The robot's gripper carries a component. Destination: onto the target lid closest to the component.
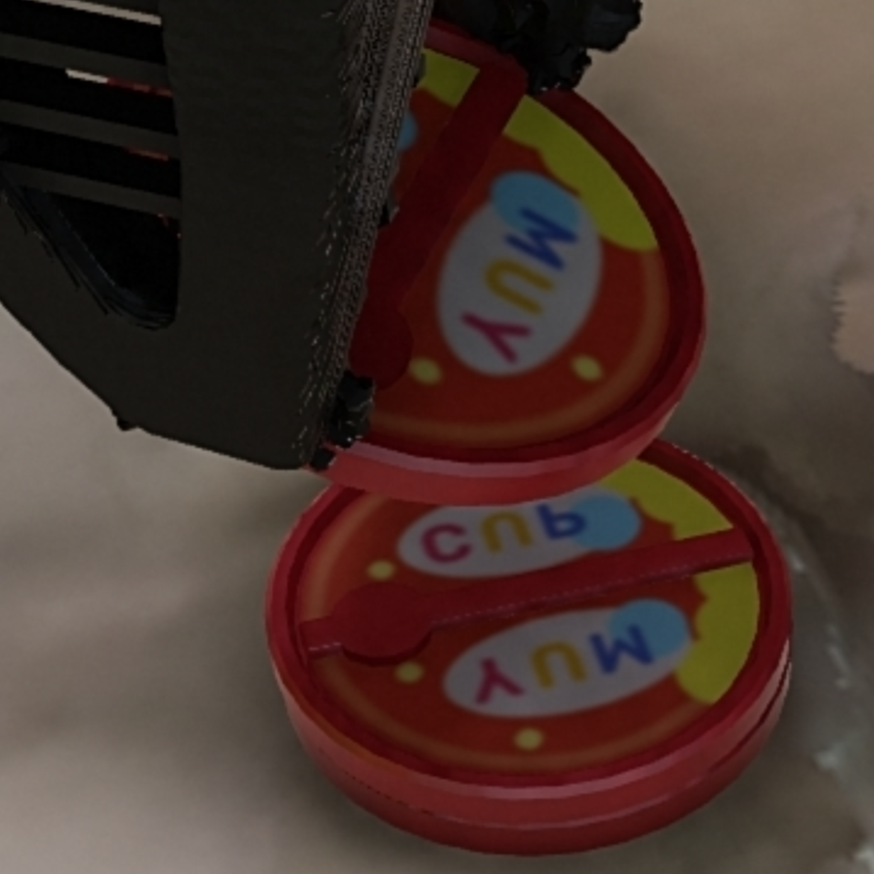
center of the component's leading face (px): [405, 254]
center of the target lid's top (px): [532, 585]
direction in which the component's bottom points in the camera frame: [-0.41, 0.49, 0.77]
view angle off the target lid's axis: 44°
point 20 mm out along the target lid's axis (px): [522, 426]
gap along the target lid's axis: 34.9 mm
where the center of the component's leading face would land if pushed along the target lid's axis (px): [441, 556]
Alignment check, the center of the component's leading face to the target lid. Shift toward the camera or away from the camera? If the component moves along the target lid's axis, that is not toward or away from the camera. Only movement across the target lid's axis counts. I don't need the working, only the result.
toward
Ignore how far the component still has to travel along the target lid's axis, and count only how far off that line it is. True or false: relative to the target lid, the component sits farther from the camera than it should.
True
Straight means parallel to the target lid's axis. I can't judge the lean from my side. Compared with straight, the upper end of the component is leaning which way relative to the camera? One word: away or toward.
toward
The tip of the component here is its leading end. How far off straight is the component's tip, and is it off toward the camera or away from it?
10°, away from the camera
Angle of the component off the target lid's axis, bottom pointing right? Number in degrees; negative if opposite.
-19
